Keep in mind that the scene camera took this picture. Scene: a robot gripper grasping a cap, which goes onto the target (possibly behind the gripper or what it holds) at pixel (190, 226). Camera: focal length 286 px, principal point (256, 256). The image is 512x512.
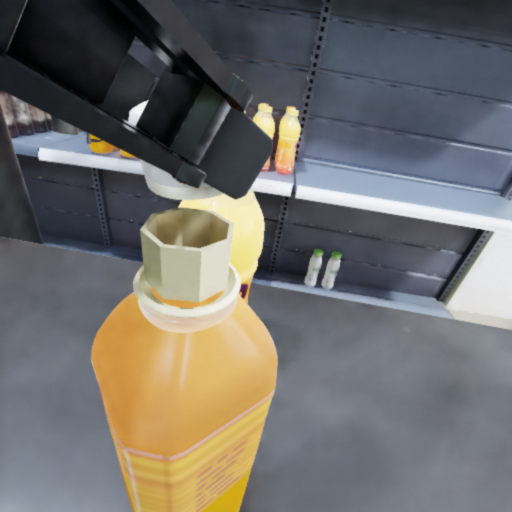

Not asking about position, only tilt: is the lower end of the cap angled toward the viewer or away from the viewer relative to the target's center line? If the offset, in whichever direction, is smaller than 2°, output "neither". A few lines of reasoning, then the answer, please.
Lower end at (198, 175)
10 mm back along its center line: (193, 143)
If it were straight, that would be at (199, 142)
The difference has a component of 0.9 px toward the viewer
At about 0.77 px/mm, that's 0.9 / 0.77 = 1.2 mm
Its upper end leans asin(1.2 / 10) = 7° that way, so its lower end points away from the viewer
So: Away
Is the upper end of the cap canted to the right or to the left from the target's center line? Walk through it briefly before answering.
Lower end at (198, 175)
10 mm back along its center line: (193, 143)
If it were straight, that would be at (199, 142)
The difference has a component of 6.4 px to the left
At about 3.4 px/mm, that's 6.4 / 3.4 = 1.9 mm
Its upper end leans asin(1.9 / 10) = 11° that way, so its lower end points to the right
So: Left
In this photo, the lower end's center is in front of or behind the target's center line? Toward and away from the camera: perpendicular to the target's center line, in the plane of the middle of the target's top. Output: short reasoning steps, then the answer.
Lower end at (198, 175), target at (190, 226)
Gap along the axis ≈ 9.4 mm
Pushed straight on, it lands at (198, 202)
Its miss has a component of 24.7 px away from the viewer
Scale that way ≈ 1.38 px/mm
Offset = 24.7 / 1.38 = 17.9 mm
So: Behind
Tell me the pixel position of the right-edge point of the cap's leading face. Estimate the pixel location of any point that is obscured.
(248, 170)
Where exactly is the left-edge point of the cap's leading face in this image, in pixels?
(147, 179)
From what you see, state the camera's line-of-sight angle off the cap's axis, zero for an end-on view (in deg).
65
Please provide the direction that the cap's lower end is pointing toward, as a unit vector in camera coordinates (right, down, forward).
[0.03, 0.75, 0.66]
